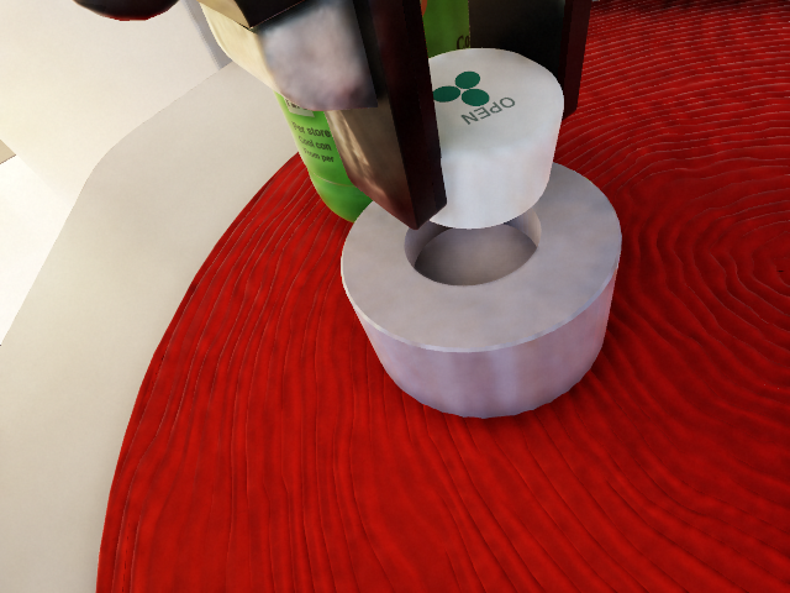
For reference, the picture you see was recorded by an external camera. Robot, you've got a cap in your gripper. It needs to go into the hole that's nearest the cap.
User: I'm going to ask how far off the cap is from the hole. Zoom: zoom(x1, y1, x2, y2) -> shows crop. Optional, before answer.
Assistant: zoom(340, 50, 660, 370)
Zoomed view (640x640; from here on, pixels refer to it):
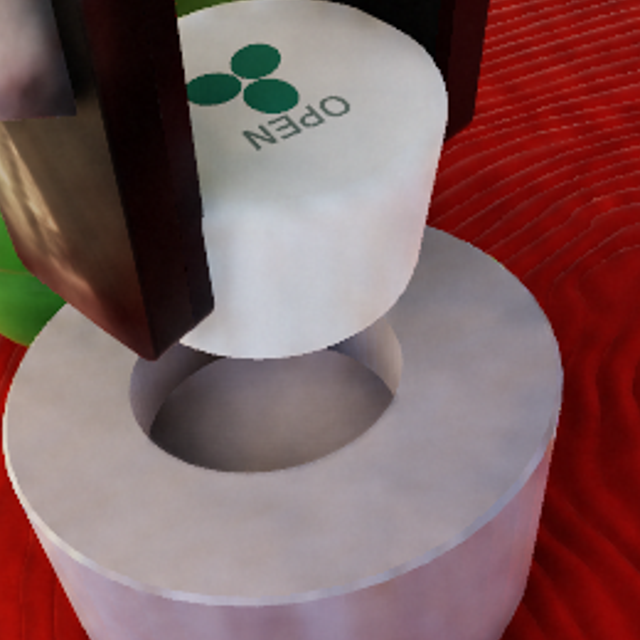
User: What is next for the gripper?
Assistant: Tilt the cap's rear end 7° left and 8° away from the camera, pivoting on its bottom. Shift the cap 0.19 cm left and 0.12 cm away from the camera. Then guide it straight in.
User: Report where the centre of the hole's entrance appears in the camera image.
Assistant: [260, 369]
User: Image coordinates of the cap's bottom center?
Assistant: [260, 248]
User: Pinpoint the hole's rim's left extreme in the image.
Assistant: [129, 391]
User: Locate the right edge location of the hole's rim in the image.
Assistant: [399, 345]
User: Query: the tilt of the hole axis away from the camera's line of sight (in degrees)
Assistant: 47
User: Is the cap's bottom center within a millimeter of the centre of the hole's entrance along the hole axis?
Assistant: No
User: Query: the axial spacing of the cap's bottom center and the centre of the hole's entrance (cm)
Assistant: 1.72
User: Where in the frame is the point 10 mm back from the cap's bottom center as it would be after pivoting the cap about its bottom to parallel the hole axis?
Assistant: [247, 157]
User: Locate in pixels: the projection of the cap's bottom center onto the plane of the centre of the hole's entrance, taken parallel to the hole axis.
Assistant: [277, 373]
